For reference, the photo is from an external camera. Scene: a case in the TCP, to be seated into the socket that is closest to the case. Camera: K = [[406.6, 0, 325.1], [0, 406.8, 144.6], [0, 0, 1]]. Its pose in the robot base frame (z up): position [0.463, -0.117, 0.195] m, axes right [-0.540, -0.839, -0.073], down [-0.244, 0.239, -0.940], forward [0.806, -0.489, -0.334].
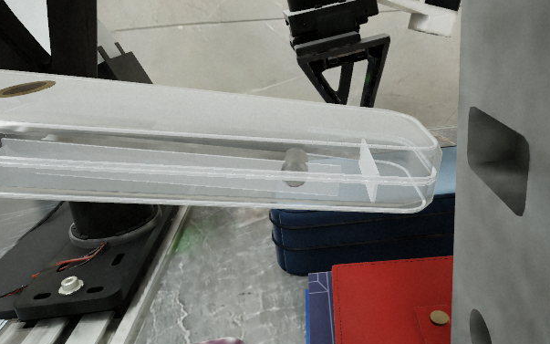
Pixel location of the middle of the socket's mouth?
x=492, y=154

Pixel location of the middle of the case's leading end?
x=425, y=158

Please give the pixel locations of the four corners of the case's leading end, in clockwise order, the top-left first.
x=416, y=114, x=449, y=146, x=435, y=212, x=407, y=167

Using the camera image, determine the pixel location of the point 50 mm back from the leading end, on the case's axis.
x=216, y=141

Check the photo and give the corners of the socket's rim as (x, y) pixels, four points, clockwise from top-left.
x=469, y=103, x=531, y=140, x=523, y=222, x=466, y=164

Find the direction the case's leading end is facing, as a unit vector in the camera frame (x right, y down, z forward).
[0.99, 0.08, 0.08]

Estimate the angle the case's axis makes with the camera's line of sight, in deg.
72°

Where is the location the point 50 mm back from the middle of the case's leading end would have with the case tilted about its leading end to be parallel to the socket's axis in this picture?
x=219, y=175

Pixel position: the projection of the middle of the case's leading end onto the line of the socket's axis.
x=425, y=160

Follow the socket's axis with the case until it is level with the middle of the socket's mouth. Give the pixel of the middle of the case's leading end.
x=491, y=153

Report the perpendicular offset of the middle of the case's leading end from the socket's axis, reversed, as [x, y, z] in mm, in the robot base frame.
[-0.6, 0.4, -0.1]

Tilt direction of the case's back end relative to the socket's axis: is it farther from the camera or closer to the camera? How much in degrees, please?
closer, 5°

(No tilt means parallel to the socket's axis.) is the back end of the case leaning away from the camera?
no

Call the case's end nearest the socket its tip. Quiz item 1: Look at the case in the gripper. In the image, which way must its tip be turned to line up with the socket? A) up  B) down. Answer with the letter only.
A

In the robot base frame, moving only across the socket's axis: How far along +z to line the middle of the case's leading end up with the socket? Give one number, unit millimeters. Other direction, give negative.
-0.1

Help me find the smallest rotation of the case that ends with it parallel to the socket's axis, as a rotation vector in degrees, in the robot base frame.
[-9, 5, -1]
